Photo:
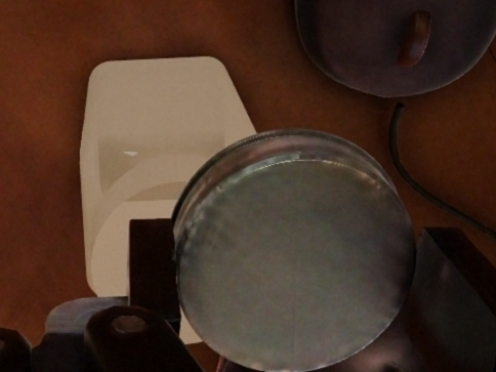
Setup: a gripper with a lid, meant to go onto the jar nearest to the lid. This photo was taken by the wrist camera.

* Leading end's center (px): [284, 241]
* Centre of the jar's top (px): [180, 266]
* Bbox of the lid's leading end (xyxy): [166, 127, 402, 345]
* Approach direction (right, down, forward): [-0.02, -0.39, 0.92]
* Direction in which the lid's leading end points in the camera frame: [-0.02, -0.40, 0.92]
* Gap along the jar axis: 20.3 mm
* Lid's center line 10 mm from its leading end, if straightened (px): [294, 266]
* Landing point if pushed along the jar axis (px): [266, 199]
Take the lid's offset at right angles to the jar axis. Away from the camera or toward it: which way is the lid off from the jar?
toward
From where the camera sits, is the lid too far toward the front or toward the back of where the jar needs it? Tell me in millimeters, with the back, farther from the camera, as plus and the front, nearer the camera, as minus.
-9.4 mm
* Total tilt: 1 deg
